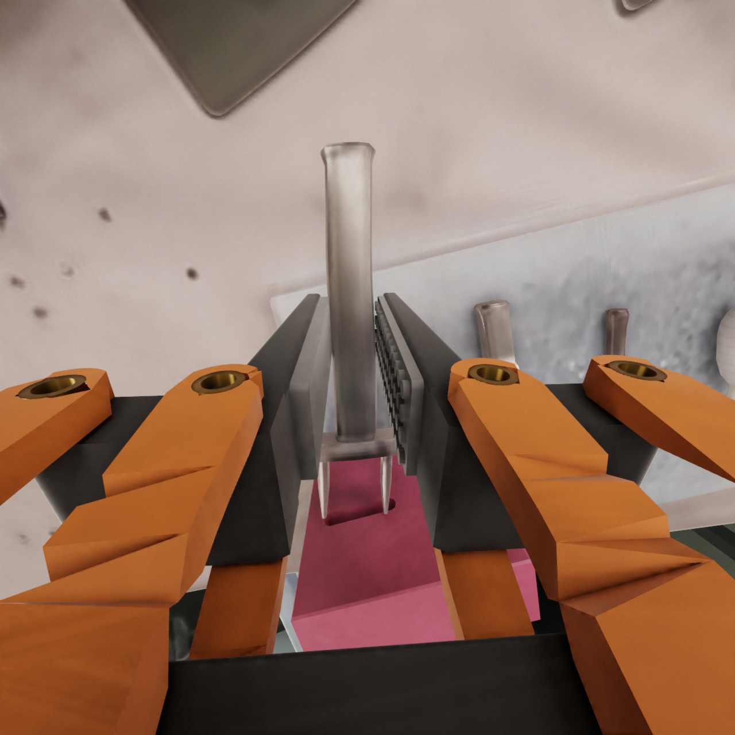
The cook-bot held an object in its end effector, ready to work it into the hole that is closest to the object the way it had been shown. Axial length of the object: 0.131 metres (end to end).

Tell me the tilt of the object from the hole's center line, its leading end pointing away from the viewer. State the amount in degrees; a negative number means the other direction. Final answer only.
-3
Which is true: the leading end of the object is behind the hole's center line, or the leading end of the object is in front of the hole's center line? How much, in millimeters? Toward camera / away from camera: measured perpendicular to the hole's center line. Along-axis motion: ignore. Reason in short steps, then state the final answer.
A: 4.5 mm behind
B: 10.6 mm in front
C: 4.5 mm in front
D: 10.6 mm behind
Leading end at [355, 515], hole at [360, 511]
Gap along the axis ≈ 3.0 mm
Pushed straight in, it lands at [356, 521]
Its miss has a component of 7.8 px toward the viewer
Scale that way ≈ 1.74 px/mm
Offset = 7.8 / 1.74 = 4.5 mm
=> C
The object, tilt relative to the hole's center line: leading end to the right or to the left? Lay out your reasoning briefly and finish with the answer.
Leading end at [355, 515]
50 mm back along its center line: [351, 394]
If it were straight, that would be at [320, 402]
The difference has a component of 31.8 px to the right
At about 2.8 px/mm, that's 31.8 / 2.8 = 11.4 mm
Its back end leans asin(11.4 / 50) = 13° that way, so its leading end points to the left
=> left
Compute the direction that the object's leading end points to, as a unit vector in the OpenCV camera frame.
[0.02, 0.98, 0.20]
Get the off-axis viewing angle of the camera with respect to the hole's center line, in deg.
50
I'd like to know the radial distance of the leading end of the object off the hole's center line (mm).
5.1
